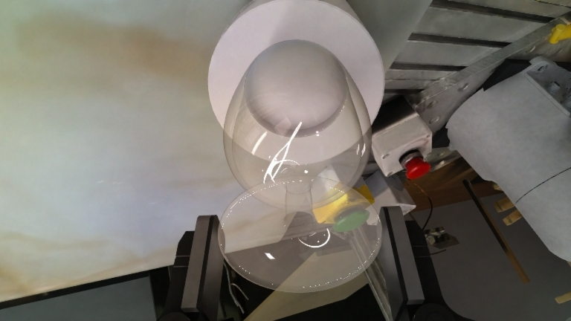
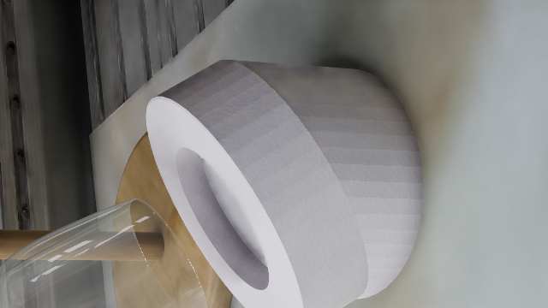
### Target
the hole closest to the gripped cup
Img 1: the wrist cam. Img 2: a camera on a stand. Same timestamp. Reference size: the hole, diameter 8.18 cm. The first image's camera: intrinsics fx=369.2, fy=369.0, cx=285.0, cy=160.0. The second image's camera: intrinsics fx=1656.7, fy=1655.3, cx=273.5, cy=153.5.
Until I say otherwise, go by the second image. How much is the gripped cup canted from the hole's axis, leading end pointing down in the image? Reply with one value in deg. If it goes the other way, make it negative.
1

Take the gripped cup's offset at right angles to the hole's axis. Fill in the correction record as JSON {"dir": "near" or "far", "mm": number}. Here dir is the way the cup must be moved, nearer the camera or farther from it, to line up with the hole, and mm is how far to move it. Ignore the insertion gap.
{"dir": "near", "mm": 12.4}

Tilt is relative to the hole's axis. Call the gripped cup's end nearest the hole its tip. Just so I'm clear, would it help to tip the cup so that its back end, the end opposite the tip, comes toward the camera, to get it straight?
No

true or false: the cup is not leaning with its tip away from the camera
false
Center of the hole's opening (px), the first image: (295, 92)
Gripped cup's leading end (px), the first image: (295, 92)
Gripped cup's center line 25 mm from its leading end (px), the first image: (296, 109)
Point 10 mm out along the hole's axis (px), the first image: (295, 97)
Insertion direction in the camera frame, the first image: [0.02, -0.55, 0.84]
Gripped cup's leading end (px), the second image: (168, 262)
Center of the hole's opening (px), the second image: (221, 219)
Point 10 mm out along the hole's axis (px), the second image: (204, 229)
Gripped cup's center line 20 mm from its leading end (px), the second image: (134, 281)
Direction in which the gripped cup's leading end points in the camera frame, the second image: [0.82, -0.46, 0.35]
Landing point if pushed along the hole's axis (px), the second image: (220, 230)
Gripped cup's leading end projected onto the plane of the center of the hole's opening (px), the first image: (295, 76)

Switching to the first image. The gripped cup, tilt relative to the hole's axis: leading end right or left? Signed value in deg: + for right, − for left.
-1

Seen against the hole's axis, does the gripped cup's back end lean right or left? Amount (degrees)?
1° right
